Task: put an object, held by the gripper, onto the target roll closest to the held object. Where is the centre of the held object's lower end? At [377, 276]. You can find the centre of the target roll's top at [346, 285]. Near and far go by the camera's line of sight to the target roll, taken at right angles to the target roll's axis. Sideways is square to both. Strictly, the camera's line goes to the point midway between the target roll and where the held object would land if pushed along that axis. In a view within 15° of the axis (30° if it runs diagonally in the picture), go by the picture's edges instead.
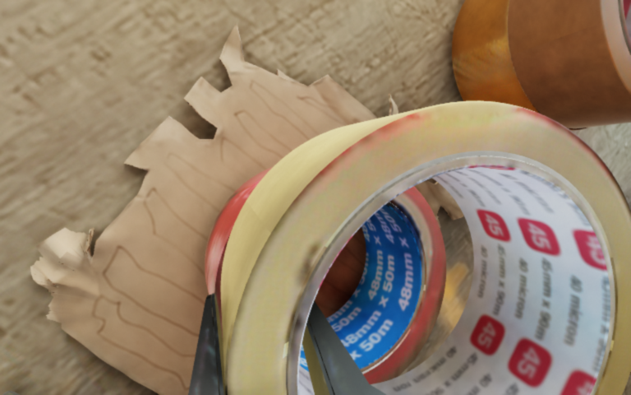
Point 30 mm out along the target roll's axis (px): [387, 312]
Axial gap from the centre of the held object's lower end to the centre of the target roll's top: 24.7 mm
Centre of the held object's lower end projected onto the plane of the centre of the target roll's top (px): [345, 259]
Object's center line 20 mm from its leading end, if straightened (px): [415, 296]
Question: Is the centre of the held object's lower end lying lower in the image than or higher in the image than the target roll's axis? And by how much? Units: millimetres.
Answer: 8.4 mm higher
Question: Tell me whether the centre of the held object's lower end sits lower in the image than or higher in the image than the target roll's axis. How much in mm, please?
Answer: 8.4 mm higher
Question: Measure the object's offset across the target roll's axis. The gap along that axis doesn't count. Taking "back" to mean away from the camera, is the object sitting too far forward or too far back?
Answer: too far forward
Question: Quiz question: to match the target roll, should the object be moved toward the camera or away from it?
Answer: Away from it
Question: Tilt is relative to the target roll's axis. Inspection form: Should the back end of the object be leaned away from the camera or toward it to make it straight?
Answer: The back end should be leaned 3° away from the camera.
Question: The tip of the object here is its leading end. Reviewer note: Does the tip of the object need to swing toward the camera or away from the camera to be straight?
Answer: The tip needs to swing 3° toward the camera.
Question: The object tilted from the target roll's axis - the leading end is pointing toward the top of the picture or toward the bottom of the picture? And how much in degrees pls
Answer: 5° up
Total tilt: 6°
